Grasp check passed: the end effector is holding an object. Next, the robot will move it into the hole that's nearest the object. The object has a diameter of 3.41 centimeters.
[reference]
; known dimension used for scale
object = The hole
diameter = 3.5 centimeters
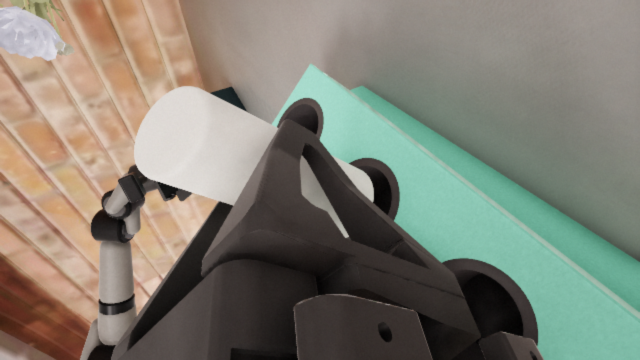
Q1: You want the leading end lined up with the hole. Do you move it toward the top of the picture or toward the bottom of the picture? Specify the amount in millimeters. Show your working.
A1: Leading end at [347, 203], hole at [360, 200]
Gap along the axis ≈ 9.0 mm
Pushed straight in, it lands at [358, 206]
Its miss has a component of 6.9 px toward the bottom of the picture
Scale that way ≈ 2.03 px/mm
Offset = 6.9 / 2.03 = 3.4 mm
Answer: 3.4 mm up
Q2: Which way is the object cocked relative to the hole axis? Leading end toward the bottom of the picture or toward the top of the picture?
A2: down
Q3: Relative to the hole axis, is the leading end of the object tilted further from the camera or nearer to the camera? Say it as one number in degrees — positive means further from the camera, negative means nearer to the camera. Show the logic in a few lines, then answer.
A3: If it were straight, the object would be seen about 38° from end-on
It's seen about 50° from end-on
Its tail end leans 50 - 38 = 12° further from the camera, so its leading end points nearer to the camera
Answer: -12
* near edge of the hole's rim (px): [390, 208]
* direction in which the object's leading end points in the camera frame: [0.76, 0.33, 0.57]
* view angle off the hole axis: 36°
